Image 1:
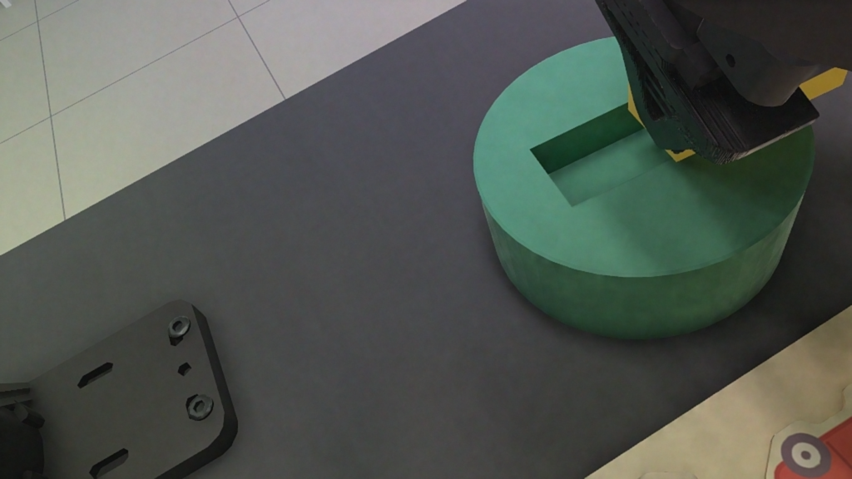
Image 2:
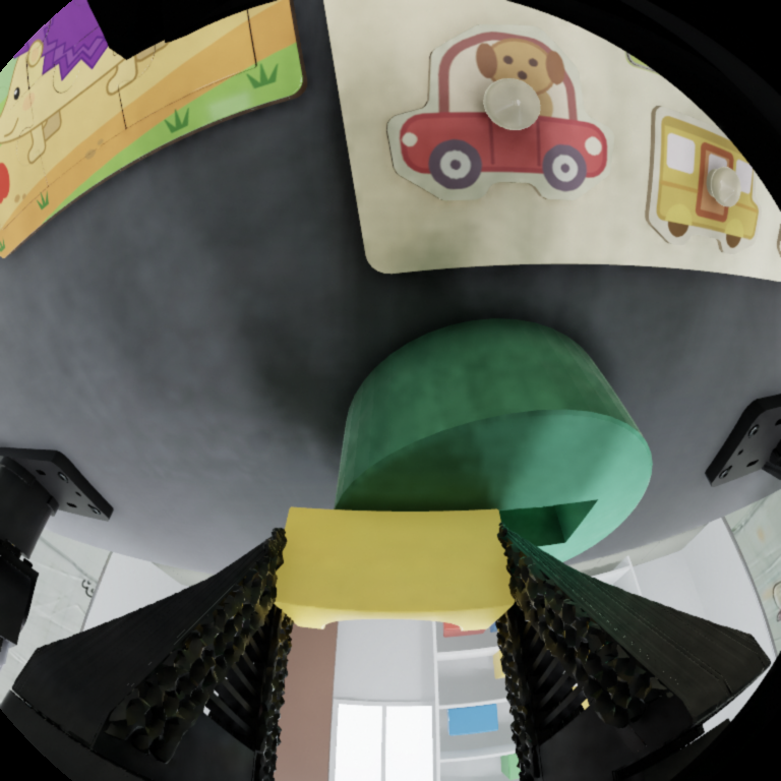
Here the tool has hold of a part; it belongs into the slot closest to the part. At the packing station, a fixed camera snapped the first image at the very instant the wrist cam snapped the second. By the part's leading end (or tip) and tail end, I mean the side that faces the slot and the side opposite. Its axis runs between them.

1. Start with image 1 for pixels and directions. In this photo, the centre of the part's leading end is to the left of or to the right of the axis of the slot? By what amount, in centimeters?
2.9 cm right

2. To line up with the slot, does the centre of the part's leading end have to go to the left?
yes

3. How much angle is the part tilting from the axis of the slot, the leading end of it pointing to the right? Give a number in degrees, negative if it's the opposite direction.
0

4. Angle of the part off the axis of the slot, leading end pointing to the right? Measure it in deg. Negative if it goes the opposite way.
0

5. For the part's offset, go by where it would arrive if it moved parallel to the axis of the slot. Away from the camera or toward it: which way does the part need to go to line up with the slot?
toward
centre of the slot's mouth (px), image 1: (630, 138)
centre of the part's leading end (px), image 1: (730, 99)
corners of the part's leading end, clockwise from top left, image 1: (628, 111), (780, 40), (841, 86), (676, 163)
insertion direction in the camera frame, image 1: [0.25, 0.56, 0.79]
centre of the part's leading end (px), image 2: (393, 533)
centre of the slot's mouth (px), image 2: (500, 532)
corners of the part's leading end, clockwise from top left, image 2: (290, 505), (498, 507), (479, 549), (308, 547)
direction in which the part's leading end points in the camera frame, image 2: [0.02, -0.63, 0.78]
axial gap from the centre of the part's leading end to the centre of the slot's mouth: 0.1 cm
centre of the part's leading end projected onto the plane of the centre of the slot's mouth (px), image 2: (393, 531)
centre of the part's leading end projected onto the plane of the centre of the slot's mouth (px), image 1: (730, 100)
